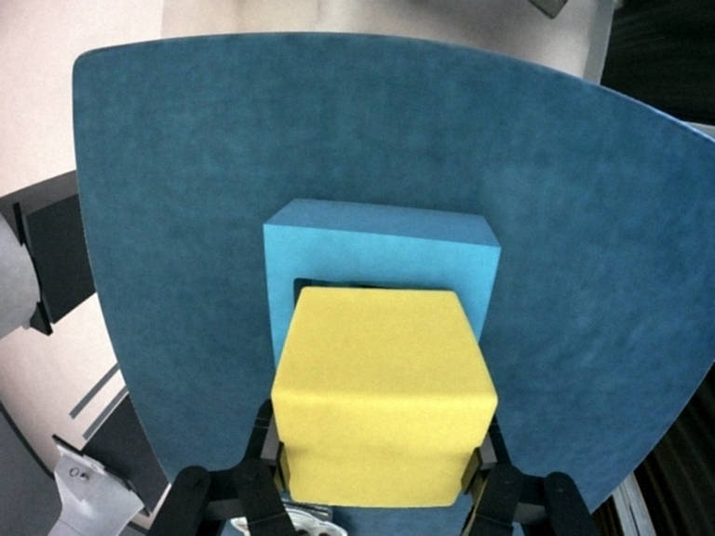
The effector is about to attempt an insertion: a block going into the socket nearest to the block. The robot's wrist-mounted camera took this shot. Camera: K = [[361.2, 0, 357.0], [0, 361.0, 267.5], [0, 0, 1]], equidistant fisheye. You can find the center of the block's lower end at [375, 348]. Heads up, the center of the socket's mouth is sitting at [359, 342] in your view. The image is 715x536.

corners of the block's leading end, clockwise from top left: [301, 284], [455, 289], [434, 397], [309, 394]
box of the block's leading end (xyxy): [301, 284, 455, 397]
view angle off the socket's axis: 38°
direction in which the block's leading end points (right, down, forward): [0.03, -0.43, 0.90]
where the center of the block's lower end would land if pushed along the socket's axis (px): [377, 335]

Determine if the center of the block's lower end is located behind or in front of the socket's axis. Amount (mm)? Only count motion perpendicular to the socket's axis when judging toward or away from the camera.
in front, 7.3 mm

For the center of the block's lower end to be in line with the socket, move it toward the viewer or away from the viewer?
away

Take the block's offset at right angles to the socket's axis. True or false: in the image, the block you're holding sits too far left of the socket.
False

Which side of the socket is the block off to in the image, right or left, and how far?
Right, 8.5 mm

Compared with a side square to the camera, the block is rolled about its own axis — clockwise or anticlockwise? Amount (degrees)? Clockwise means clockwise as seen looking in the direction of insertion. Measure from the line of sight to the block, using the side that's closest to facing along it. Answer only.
clockwise, 3°

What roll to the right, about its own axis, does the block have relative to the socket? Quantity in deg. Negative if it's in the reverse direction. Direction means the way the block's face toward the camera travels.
-1
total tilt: 7°
